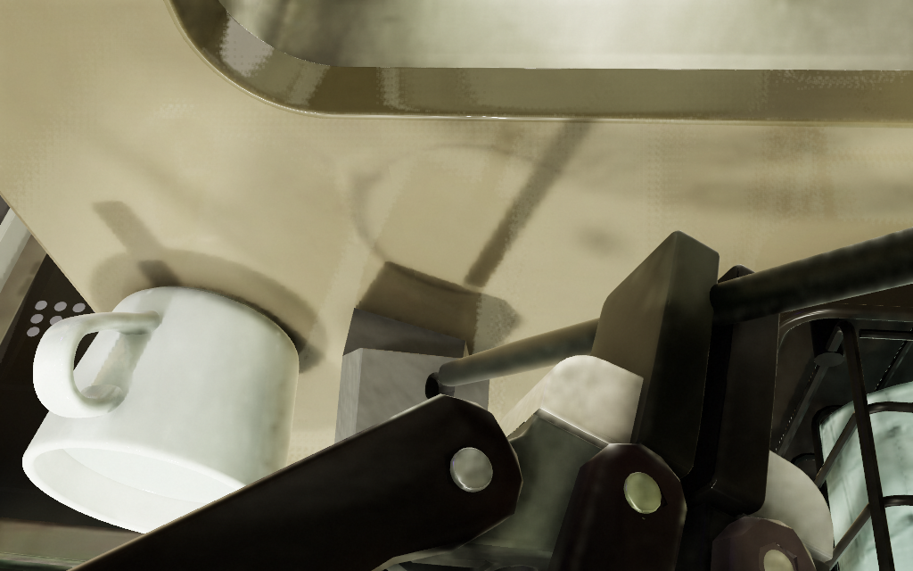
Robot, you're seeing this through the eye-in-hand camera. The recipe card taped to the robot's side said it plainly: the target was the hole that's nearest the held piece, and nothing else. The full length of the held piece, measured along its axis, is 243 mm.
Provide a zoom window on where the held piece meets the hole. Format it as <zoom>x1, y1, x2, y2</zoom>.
<zoom>420, 310, 520, 410</zoom>
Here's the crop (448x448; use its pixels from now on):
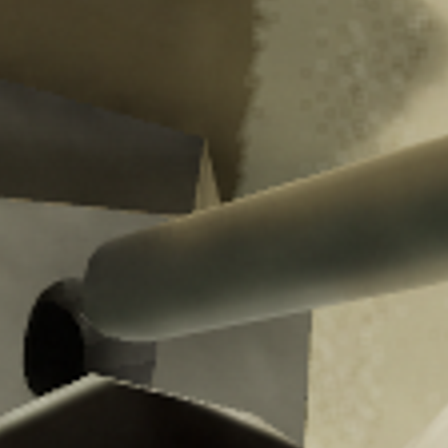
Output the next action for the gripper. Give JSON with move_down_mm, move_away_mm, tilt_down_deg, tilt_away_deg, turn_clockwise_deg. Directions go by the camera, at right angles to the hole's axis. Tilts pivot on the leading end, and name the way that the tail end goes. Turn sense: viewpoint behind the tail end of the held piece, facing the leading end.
{"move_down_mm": 3.7, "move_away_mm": -2.9, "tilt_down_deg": 0, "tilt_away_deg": 6, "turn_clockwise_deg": 0}
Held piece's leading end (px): (129, 290)
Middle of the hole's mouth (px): (90, 348)
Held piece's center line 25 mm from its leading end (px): (209, 270)
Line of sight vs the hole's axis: 18°
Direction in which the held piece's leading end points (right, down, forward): [-0.23, 0.16, 0.96]
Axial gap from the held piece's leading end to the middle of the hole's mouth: 2.7 mm
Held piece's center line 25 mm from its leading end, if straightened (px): (245, 265)
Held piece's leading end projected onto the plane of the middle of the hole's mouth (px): (118, 293)
